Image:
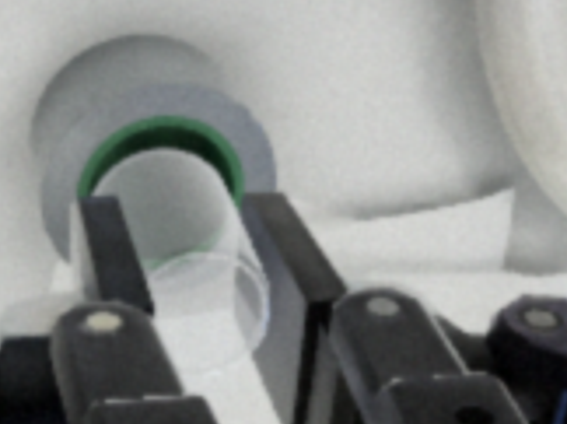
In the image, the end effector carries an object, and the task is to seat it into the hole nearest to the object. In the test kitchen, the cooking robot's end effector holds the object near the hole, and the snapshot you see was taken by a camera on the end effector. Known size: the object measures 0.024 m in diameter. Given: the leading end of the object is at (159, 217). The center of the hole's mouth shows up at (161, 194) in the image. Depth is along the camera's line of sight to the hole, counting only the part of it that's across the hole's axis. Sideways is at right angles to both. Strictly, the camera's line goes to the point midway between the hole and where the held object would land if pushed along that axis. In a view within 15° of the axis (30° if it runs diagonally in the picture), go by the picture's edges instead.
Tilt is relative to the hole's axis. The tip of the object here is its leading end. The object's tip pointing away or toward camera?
away
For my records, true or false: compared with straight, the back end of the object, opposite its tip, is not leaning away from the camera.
True
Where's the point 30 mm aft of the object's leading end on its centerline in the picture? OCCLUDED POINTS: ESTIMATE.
(194, 301)
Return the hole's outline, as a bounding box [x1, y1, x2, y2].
[87, 126, 233, 259]
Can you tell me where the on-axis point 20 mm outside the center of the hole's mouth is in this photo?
(185, 252)
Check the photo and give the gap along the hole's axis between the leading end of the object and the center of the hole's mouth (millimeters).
7.3 mm
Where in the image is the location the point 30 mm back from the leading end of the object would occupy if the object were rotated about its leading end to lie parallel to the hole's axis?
(197, 316)
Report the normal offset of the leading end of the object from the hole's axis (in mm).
1.8 mm
